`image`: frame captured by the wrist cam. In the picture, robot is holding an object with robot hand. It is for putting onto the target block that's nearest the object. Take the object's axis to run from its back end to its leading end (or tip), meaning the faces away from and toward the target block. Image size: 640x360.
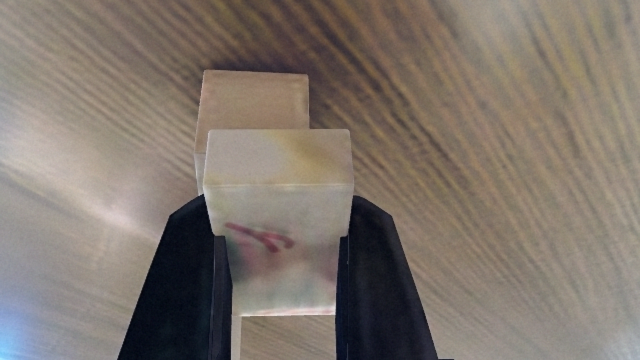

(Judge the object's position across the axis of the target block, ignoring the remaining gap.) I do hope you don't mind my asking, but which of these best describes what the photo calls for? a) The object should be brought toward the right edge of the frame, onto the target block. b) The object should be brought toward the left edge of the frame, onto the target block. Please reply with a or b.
b
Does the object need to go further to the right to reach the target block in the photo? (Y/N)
N
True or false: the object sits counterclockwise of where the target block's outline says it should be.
True.
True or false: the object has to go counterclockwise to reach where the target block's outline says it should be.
False.
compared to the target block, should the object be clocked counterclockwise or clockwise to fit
clockwise
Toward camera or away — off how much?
6 mm toward the camera.
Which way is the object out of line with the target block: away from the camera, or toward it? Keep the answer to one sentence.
It is out of line toward the camera.
